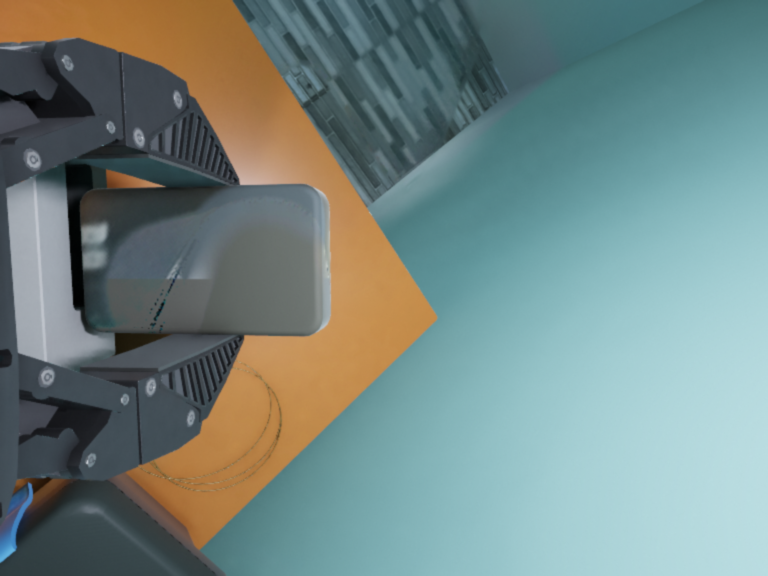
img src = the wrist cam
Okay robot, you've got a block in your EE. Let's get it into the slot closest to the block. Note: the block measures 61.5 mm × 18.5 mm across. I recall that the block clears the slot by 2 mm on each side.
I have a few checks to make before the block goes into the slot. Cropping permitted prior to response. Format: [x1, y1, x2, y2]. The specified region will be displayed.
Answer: [50, 90, 400, 440]
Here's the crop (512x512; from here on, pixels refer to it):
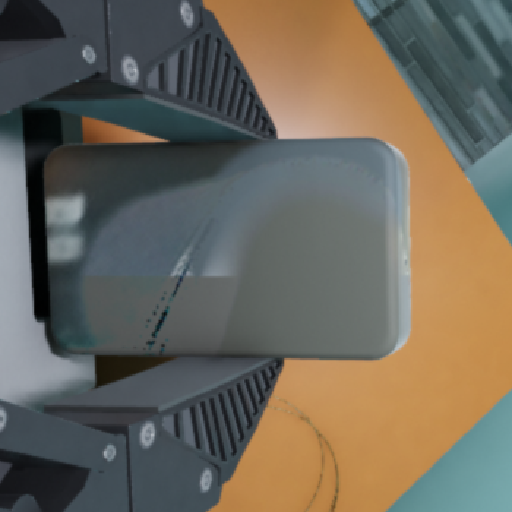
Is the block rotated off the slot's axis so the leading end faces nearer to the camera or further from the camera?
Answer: Further
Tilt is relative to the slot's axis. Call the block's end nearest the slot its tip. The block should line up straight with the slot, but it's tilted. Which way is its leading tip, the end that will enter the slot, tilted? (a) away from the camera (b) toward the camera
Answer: a
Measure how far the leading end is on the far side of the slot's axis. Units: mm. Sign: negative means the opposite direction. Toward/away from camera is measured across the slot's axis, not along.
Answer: -2
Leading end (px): [66, 250]
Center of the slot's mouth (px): [48, 212]
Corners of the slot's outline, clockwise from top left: [21, 94], [61, 110], [72, 316], [34, 324]
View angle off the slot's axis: 64°
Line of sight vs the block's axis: 50°
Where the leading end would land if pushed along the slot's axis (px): [47, 250]
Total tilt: 16°
